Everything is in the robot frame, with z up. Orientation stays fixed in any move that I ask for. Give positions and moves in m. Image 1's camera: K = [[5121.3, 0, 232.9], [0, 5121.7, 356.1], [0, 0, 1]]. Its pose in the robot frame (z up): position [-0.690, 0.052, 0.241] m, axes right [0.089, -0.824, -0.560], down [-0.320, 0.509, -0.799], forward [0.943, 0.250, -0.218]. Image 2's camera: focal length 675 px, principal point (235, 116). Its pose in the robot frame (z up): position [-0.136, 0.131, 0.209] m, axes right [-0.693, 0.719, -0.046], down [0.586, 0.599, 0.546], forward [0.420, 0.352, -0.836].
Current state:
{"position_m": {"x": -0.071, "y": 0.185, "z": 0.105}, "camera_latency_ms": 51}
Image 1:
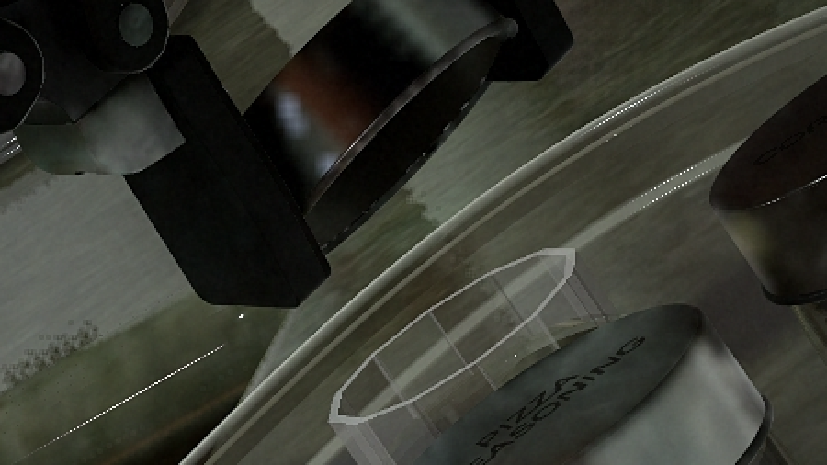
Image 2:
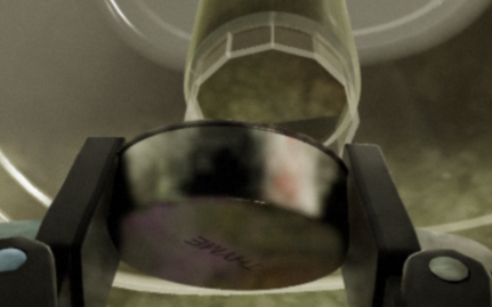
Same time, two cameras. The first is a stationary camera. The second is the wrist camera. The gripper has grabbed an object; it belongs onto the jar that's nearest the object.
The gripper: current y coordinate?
0.185
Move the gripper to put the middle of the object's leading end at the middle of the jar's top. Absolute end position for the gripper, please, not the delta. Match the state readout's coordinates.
{"x": -0.075, "y": 0.191, "z": 0.082}
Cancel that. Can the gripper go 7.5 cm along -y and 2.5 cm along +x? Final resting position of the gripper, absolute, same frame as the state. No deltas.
{"x": -0.046, "y": 0.110, "z": 0.105}
